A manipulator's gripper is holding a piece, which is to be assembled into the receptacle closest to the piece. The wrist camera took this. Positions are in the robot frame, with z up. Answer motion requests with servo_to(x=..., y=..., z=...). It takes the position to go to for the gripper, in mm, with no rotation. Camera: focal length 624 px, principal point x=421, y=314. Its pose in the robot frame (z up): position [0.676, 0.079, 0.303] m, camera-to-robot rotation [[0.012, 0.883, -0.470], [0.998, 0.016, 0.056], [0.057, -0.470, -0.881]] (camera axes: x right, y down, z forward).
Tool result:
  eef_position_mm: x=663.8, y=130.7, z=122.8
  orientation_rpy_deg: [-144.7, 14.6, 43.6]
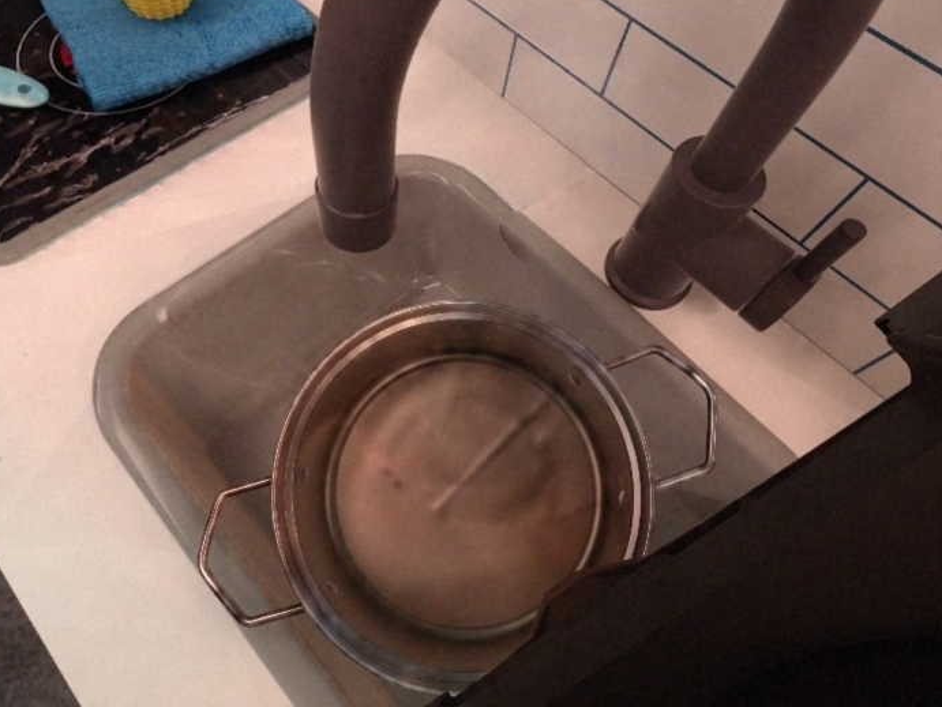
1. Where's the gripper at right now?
x=663.8, y=130.7, z=122.8
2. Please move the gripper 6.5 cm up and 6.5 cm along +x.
servo_to(x=728.8, y=130.7, z=187.8)
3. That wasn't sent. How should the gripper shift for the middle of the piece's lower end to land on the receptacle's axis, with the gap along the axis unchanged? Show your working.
Now at x=663.8, y=130.7, z=122.8
Move by x=-21.6, y=3.3, z=0.0
x: 663.8 - 21.6 = 642.2
y: 130.7 + 3.3 = 134.0
z: 122.8 + 0.0 = 122.8
Final answer: servo_to(x=642.2, y=134.0, z=122.8)
